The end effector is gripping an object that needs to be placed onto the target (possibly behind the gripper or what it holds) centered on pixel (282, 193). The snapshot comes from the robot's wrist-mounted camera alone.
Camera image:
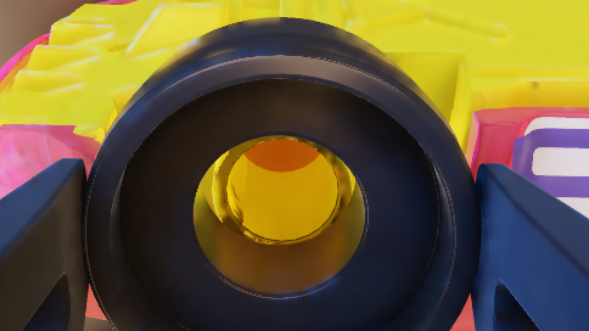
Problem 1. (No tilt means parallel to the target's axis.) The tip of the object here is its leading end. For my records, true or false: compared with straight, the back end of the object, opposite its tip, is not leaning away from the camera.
True

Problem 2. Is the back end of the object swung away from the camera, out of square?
No

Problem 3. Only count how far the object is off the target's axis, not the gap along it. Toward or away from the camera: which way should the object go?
Away from the camera

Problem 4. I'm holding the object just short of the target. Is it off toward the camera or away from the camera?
It's off toward the camera.

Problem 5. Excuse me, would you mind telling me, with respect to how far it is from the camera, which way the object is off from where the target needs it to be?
Too near the camera
